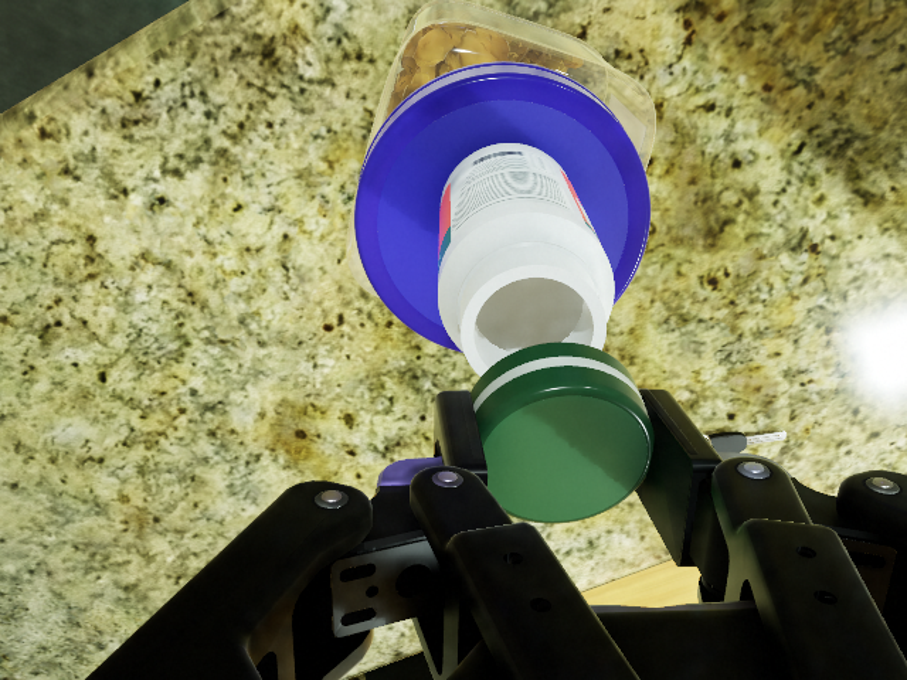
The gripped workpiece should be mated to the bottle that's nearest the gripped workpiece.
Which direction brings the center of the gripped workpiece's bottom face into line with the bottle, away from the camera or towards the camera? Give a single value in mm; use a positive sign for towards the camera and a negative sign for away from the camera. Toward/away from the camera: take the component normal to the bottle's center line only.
1.7
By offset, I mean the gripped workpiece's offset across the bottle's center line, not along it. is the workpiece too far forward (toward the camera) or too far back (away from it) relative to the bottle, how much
too far back, 1.7 mm
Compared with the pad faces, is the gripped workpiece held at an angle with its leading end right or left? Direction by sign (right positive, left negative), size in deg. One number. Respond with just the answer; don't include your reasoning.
0
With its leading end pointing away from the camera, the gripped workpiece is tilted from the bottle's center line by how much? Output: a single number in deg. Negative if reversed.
-7
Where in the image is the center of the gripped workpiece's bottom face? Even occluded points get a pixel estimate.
(551, 414)
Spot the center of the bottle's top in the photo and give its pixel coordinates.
(533, 332)
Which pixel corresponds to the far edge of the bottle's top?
(546, 393)
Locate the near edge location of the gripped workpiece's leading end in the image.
(536, 344)
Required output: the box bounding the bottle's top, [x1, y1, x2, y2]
[460, 264, 607, 395]
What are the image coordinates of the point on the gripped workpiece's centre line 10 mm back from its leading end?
(559, 445)
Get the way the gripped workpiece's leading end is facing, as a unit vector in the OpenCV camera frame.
[-0.04, -0.56, 0.83]
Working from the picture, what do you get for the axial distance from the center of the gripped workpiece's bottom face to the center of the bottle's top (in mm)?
36.1
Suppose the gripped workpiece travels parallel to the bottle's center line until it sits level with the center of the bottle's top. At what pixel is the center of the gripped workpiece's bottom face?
(535, 338)
